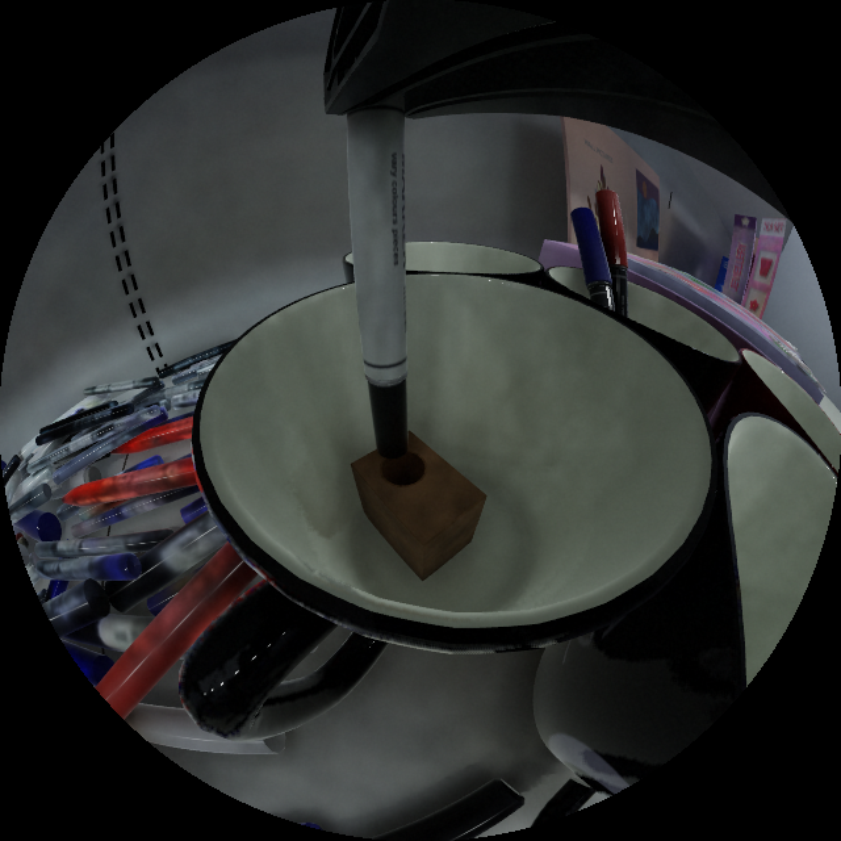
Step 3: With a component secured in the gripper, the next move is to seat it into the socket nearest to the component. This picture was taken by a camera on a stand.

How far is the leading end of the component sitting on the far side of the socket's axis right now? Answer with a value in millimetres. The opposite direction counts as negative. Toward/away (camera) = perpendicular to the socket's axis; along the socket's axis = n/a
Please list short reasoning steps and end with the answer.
Lower end at [392, 447], socket at [403, 467]
Gap along the axis ≈ 2.7 mm
Pushed straight in, it lands at [393, 453]
Its miss has a component of 15.0 px farther from the camera
Scale that way ≈ 2.41 px/mm
Offset = 15.0 / 2.41 = 6.2 mm
Answer: 6.2

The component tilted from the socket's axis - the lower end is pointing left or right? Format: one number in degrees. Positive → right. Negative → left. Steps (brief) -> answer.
Lower end at [392, 447]
50 mm back along its center line: [380, 287]
If it were straight, that would be at [380, 287]
The difference has a component of 0.0 px left
At about 4.62 px/mm, that's 0.0 / 4.62 = 0.0 mm
Its top leans asin(0.0 / 50) = 0° that way
Answer: 0
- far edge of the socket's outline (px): [401, 451]
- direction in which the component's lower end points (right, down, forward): [0.00, 0.75, 0.67]
